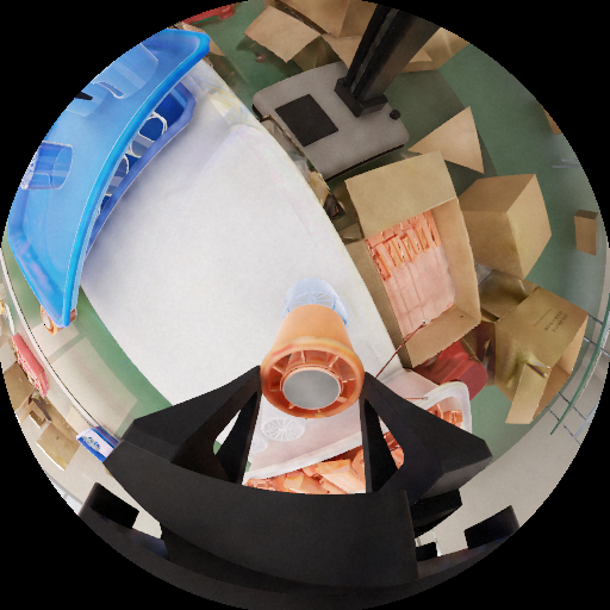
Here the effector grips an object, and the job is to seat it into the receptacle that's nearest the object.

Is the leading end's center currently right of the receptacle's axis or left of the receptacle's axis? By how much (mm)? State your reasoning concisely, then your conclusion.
Leading end at (312, 334), receptacle at (315, 323)
Gap along the axis ≈ 19.8 mm
Pushed straight in, it lands at (310, 323)
Its miss has a component of 4.7 px left
Scale that way ≈ 1.21 px/mm
Offset = 4.7 / 1.21 = 3.9 mm
Answer: left, 3.9 mm
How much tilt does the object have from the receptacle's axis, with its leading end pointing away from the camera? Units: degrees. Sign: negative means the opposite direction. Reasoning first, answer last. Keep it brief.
If it were straight, the object would be seen about 29° from end-on
It's seen about 30° from end-on
Its back end leans 30 - 29 = 1° away from the camera, so its leading end points toward the camera
Answer: -1
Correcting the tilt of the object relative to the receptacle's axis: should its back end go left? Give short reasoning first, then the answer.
Leading end at (312, 334)
50 mm back along its center line: (311, 379)
If it were straight, that would be at (320, 377)
The difference has a component of 9.1 px left
At about 1.84 px/mm, that's 9.1 / 1.84 = 4.9 mm
Its back end leans asin(4.9 / 50) = 6° that way, so its leading end points right
Answer: no
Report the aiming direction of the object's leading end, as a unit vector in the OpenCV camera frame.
[0.04, -0.38, 0.93]
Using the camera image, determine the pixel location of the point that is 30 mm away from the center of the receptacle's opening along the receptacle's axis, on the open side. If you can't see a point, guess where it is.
(319, 341)
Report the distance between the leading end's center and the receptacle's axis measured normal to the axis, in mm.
4.0 mm
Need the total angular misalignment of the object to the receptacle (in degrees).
6°
